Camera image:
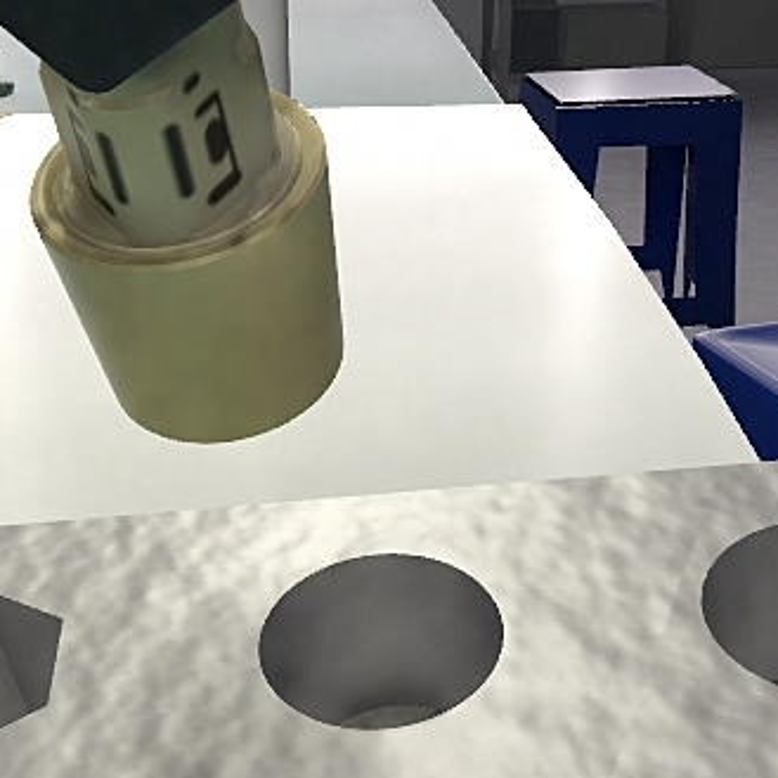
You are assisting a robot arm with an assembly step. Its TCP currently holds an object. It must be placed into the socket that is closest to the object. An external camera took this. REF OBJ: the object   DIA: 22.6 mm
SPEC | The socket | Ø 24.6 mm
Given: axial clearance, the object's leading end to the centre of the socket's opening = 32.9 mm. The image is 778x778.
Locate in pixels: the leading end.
(228, 361)
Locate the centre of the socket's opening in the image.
(380, 637)
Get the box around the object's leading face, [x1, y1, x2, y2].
[112, 281, 345, 447]
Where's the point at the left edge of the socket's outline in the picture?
(258, 657)
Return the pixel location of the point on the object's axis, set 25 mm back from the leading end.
(157, 103)
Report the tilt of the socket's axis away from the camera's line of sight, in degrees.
44 degrees
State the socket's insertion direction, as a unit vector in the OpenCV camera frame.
[0.12, 0.67, 0.74]
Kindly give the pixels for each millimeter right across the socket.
10.0
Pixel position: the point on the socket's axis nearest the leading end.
(343, 365)
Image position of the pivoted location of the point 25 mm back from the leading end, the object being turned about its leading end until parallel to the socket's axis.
(170, 77)
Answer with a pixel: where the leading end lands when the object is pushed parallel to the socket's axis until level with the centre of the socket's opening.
(282, 628)
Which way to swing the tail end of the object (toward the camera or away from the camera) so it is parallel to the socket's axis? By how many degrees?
away, 7 degrees
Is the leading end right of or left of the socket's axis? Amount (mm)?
left, 9.5 mm
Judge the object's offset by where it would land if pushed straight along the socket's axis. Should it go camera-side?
Yes.
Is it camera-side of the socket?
No.
